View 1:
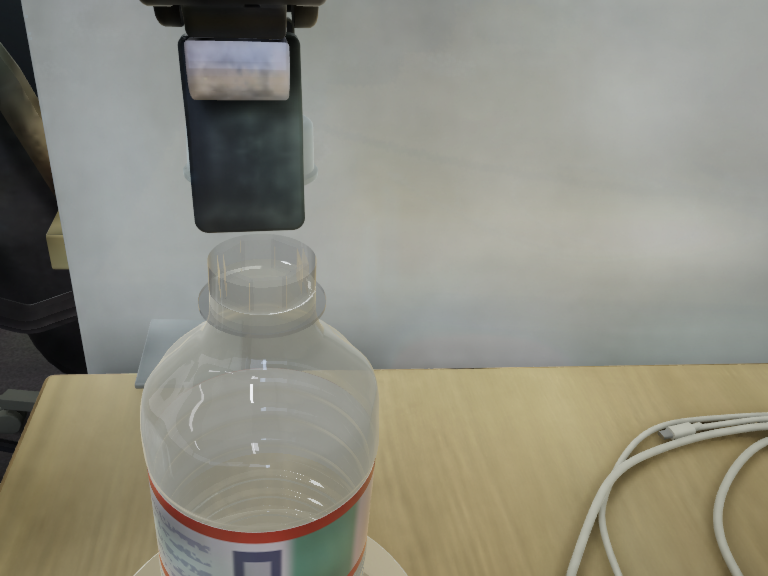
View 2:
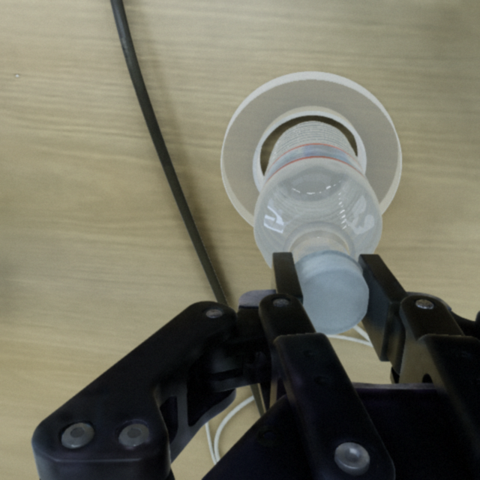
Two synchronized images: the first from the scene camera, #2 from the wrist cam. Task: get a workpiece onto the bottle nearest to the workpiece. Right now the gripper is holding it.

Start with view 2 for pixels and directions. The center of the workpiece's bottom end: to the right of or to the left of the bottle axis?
right

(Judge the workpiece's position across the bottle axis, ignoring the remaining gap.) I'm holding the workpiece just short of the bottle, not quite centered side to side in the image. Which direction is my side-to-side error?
Rightward.

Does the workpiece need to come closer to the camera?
No.

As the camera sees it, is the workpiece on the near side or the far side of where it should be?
the near side

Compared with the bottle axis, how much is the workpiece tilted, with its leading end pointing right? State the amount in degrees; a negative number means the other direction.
-7

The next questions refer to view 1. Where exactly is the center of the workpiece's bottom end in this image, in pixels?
[251, 173]

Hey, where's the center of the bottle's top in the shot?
[262, 257]

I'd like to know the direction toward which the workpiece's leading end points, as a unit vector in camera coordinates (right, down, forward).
[-0.05, 0.90, 0.42]

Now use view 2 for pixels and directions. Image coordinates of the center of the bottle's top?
[319, 266]

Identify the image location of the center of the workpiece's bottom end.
[325, 286]

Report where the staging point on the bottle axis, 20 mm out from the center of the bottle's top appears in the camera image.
[321, 290]

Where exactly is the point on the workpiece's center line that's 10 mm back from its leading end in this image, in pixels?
[330, 300]

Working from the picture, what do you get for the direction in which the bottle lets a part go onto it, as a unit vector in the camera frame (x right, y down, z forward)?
[0.13, -0.38, 0.91]

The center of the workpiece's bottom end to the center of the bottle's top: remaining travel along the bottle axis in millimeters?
20.6 mm

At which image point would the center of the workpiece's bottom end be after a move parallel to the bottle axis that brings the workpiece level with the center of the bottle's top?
[322, 261]

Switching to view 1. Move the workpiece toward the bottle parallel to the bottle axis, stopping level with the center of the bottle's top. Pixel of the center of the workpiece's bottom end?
[253, 255]

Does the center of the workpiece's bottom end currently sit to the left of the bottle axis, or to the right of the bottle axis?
left

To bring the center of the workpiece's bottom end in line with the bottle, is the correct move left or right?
right
